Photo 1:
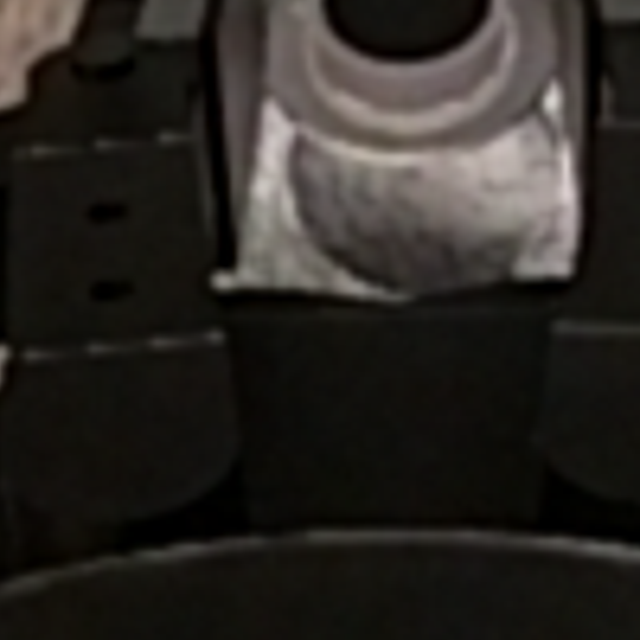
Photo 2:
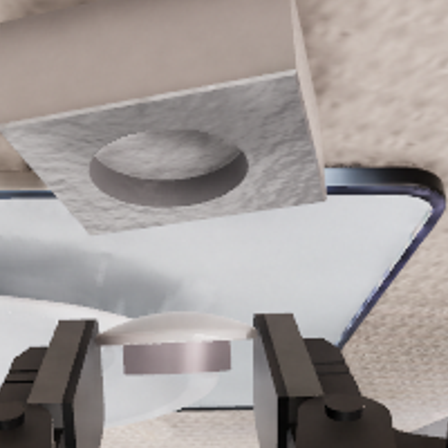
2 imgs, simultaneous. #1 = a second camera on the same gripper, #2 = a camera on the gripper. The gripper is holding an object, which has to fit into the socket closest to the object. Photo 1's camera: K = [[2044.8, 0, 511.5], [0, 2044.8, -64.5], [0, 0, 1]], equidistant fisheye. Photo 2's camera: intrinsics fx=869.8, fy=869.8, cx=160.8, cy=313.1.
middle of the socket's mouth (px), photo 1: (424, 166)
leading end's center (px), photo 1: (412, 70)
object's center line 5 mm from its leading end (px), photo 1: (409, 37)
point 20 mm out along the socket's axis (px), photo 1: (418, 98)
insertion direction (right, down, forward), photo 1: [-0.01, 0.45, 0.89]
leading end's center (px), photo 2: (174, 312)
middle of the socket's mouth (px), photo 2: (168, 171)
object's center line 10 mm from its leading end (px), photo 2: (177, 368)
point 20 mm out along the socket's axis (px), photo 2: (171, 268)
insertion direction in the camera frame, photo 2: [-0.03, -0.94, 0.34]
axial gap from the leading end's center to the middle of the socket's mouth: 28.7 mm
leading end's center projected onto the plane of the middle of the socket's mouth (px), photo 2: (170, 170)
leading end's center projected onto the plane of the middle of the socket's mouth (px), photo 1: (422, 171)
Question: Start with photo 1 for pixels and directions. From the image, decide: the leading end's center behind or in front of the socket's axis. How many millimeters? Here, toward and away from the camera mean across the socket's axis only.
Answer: 0.6 mm in front
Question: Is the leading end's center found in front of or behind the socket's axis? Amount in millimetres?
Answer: 0.6 mm in front
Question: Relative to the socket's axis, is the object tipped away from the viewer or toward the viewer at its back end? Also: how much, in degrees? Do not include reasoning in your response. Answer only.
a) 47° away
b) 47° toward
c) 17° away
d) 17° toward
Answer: c
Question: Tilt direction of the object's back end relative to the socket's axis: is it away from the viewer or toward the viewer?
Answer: away
